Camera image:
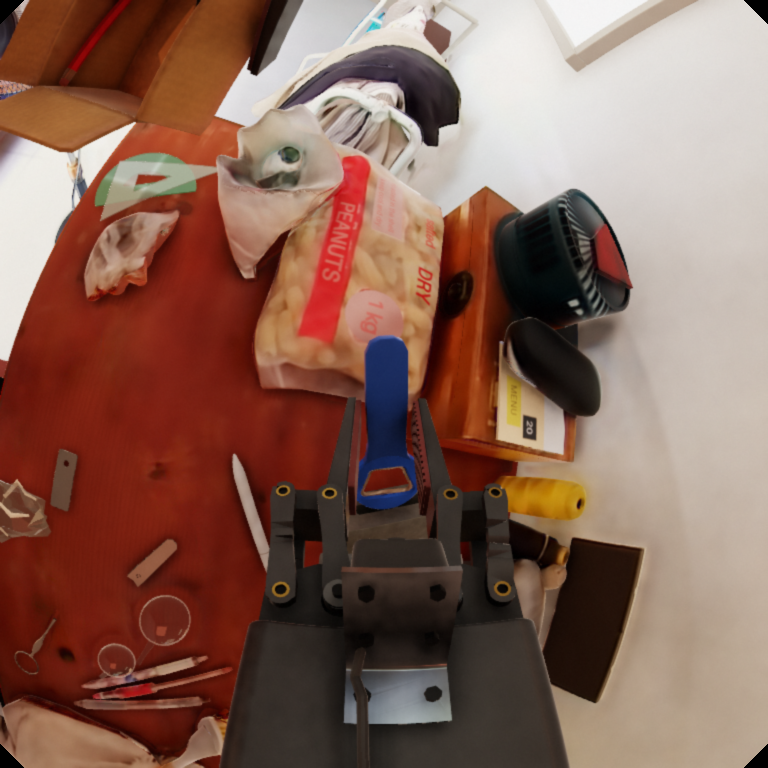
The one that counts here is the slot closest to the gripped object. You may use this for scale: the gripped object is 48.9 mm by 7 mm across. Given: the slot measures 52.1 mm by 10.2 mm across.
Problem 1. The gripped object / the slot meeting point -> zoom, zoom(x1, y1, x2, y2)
zoom(240, 250, 590, 600)
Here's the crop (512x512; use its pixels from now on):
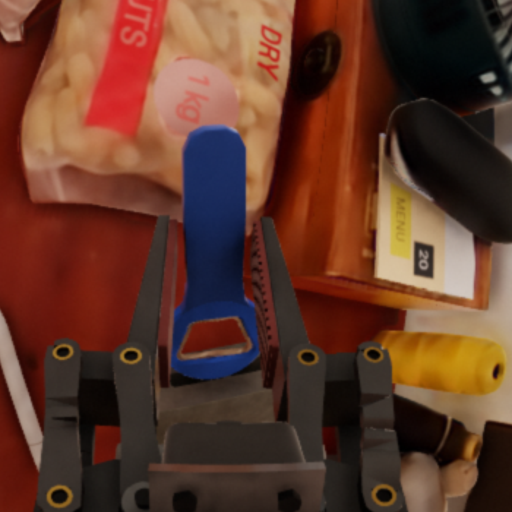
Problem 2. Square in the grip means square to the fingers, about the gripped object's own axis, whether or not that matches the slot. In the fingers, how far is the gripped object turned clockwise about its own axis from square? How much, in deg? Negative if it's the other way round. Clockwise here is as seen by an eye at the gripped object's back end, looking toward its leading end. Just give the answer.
-10
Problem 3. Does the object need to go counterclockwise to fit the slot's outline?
Yes
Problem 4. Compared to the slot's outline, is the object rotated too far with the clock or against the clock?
with
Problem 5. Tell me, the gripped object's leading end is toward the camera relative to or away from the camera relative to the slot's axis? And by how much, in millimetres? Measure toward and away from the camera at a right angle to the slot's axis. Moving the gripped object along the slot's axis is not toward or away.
Toward, 10 mm
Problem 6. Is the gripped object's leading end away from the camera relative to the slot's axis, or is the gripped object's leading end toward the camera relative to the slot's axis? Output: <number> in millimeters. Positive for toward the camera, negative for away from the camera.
10
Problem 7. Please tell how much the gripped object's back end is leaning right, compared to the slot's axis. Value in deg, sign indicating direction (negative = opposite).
-1
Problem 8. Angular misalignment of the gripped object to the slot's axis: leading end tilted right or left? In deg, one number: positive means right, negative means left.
1
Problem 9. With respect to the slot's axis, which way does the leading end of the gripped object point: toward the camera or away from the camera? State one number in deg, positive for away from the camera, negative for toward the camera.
1
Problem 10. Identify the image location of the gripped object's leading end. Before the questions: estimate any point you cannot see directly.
(214, 375)
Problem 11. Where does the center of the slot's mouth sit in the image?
(219, 371)
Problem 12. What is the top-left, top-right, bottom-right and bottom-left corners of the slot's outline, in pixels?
(167, 374), (263, 355), (270, 368), (172, 387)
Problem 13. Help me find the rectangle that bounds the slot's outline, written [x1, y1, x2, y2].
[167, 355, 270, 387]
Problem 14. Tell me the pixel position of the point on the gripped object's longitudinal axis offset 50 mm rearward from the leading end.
(214, 293)
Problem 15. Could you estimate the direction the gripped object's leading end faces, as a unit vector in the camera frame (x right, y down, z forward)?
[0.00, 0.91, 0.42]
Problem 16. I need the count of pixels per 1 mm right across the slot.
2.0
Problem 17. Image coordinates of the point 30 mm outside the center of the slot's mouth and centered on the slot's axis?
(220, 326)
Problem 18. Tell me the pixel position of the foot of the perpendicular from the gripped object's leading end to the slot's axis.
(219, 362)
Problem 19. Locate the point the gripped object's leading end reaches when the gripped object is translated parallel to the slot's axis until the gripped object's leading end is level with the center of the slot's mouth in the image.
(214, 385)
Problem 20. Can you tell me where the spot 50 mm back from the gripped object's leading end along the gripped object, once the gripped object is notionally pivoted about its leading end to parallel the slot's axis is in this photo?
(215, 292)
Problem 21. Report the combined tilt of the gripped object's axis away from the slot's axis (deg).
1°
